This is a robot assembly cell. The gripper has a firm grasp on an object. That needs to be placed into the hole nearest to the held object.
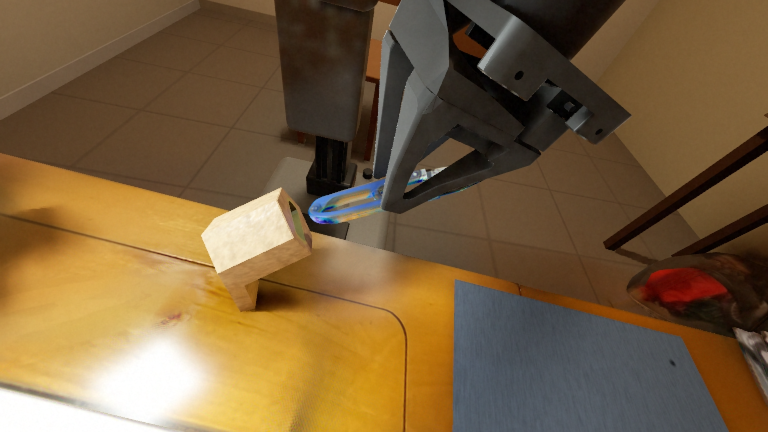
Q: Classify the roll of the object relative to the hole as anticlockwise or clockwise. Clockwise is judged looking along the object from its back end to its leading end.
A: clockwise
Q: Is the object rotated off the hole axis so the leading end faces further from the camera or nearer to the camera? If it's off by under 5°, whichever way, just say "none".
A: none
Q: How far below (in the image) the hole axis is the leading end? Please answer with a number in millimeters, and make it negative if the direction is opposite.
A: 0.1
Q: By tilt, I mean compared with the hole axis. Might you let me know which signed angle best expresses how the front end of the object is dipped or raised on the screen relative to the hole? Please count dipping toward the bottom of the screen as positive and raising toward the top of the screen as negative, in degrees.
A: -10°
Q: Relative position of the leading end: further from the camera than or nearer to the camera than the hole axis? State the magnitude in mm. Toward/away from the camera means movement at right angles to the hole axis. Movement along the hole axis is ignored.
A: Can't tell exactly from this view: probably between 1.0 mm nearer and 9.0 mm further. A closer look or another angle would help.
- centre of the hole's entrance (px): (296, 220)
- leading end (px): (309, 214)
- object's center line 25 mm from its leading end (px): (348, 204)
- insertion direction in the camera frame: [-0.91, 0.42, -0.02]
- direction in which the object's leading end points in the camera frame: [-0.97, 0.26, -0.01]
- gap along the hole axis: 8.5 mm
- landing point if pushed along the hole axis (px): (296, 220)
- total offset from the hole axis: 0.2 mm
